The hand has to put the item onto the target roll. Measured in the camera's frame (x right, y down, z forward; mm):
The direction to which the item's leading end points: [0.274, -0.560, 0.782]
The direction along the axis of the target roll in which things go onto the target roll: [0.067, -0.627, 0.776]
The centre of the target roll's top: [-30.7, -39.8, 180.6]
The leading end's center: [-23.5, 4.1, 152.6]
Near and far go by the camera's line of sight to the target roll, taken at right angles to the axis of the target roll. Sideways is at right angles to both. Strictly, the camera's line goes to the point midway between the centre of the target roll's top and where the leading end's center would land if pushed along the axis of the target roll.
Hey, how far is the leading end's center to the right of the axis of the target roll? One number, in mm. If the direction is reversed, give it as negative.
15.9

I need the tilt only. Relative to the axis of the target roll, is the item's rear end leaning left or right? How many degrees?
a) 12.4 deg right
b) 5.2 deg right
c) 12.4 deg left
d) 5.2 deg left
c

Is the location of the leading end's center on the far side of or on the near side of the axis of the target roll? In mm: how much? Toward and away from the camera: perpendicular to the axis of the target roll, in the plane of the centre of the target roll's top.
Far side, 11.5 mm
